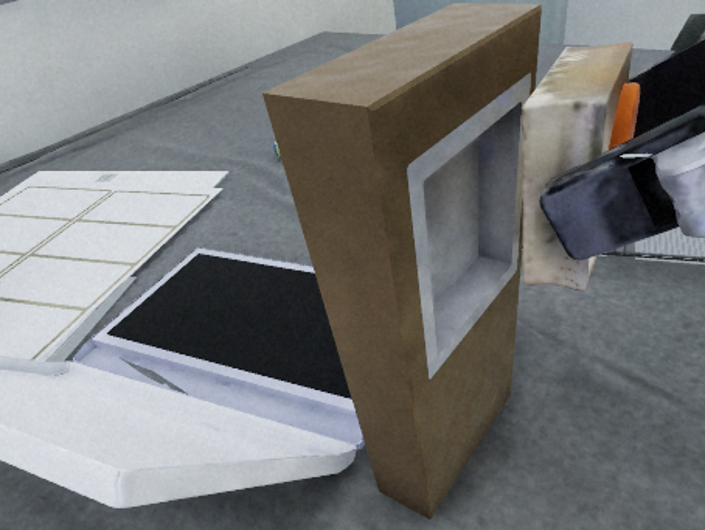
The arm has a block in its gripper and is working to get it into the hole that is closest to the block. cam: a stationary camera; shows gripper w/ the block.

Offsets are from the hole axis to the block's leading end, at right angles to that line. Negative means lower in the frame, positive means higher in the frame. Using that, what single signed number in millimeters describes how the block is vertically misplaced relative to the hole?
+20.9 mm
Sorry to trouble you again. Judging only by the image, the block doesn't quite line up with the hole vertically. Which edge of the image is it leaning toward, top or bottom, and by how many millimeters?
Top, 20.9 mm
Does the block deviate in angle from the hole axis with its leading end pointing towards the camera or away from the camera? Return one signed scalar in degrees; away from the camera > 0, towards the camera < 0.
-6
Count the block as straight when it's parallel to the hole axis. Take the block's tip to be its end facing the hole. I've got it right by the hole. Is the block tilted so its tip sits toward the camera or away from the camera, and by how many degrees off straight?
Tip toward the camera, 6°
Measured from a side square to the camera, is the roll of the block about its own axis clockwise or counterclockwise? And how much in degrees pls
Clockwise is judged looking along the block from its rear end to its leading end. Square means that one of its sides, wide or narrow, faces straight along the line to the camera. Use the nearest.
Counterclockwise, 24°
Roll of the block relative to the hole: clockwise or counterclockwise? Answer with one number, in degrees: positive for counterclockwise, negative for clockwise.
0
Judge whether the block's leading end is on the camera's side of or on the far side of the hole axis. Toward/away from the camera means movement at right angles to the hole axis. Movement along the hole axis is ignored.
Far side
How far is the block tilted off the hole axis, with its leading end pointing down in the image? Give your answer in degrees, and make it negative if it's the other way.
8
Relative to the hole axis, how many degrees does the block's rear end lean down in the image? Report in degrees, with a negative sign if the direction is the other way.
-8
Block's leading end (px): [543, 168]
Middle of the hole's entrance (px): [477, 233]
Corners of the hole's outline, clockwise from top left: [422, 181], [521, 100], [511, 265], [437, 356]
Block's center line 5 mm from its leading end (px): [560, 168]
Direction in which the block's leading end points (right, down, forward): [-0.90, -0.18, 0.39]
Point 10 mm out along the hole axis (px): [509, 241]
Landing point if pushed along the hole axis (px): [516, 164]
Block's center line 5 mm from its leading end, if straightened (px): [559, 171]
